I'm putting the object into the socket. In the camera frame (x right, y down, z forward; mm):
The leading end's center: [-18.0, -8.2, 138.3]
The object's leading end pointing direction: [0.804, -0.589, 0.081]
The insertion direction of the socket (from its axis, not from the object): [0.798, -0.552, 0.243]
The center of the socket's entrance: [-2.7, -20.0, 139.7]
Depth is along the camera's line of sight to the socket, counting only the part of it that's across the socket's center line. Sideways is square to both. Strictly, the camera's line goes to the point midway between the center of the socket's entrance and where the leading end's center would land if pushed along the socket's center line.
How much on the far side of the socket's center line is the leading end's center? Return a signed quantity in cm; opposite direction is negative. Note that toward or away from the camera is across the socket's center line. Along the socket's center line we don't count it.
0.32
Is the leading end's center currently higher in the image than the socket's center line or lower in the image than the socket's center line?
lower
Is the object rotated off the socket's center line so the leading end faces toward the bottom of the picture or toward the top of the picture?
up
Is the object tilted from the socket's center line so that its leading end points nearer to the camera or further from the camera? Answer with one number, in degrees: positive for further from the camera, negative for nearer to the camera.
-9
